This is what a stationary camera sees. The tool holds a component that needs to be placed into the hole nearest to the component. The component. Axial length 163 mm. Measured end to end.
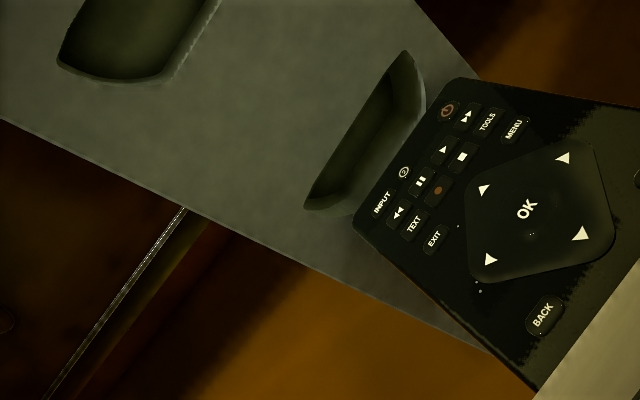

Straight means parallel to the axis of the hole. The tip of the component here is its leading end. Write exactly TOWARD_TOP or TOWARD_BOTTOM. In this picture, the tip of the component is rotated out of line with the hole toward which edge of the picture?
TOWARD_TOP
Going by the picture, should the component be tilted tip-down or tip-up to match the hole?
tip-down
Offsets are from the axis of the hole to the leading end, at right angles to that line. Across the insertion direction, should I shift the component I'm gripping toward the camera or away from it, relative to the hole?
I should shift it toward the camera.
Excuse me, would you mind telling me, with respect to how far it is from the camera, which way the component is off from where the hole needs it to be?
Too far from the camera
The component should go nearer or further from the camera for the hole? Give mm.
Nearer, 13.6 mm.
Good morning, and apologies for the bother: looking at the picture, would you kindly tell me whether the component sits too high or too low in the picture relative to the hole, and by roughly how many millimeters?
Too low, by 0.8 mm
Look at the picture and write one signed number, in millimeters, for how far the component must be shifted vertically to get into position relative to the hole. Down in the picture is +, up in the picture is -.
-0.8 mm
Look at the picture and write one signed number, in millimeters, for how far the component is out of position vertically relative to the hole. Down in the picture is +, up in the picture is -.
+0.8 mm
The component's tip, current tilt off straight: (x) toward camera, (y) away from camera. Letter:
y
